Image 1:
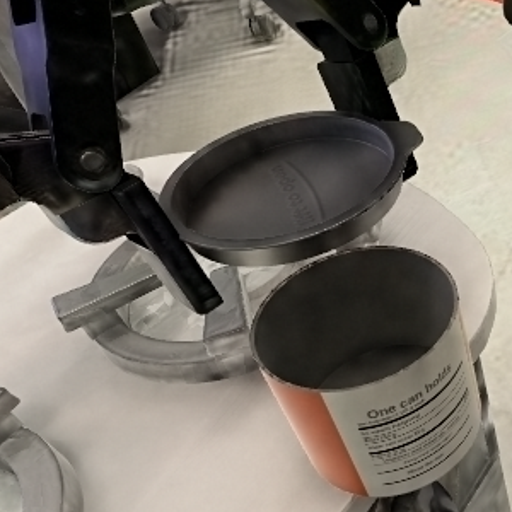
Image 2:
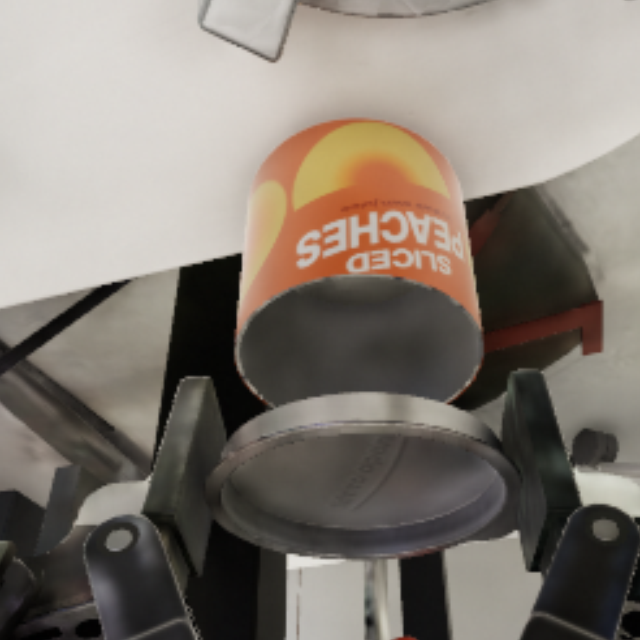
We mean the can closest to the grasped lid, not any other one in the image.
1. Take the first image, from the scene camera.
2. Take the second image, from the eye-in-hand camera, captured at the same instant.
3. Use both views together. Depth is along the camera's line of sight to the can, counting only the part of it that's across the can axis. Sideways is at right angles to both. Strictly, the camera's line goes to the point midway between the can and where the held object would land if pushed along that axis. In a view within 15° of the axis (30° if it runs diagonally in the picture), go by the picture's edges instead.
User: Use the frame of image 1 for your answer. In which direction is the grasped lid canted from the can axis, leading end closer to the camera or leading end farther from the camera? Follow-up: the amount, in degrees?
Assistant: 0.7° farther
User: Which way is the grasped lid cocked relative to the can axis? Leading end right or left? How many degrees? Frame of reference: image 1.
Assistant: 0.2° left
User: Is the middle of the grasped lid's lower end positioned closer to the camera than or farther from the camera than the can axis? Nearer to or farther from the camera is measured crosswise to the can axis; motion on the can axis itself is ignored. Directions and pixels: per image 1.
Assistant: farther
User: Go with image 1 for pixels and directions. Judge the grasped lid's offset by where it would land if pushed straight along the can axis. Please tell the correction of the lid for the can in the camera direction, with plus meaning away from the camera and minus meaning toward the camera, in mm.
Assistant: -10.0 mm
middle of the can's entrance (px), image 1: [355, 312]
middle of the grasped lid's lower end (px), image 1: [294, 195]
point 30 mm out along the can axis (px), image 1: [325, 233]
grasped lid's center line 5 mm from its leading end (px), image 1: [288, 180]
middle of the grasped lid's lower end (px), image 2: [362, 471]
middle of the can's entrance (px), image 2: [359, 361]
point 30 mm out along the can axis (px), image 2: [362, 463]
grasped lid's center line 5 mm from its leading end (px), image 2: [363, 492]
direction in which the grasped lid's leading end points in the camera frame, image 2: [-0.02, -0.87, 0.50]
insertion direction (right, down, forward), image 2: [-0.02, -0.86, 0.51]
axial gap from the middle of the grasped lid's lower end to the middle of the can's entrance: 38.1 mm
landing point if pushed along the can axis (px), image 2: [359, 333]
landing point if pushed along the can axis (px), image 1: [334, 297]
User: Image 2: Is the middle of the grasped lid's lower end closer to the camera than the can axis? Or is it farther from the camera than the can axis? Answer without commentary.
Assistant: closer
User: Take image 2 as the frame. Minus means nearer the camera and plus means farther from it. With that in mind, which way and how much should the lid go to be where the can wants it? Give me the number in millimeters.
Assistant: +10.9 mm
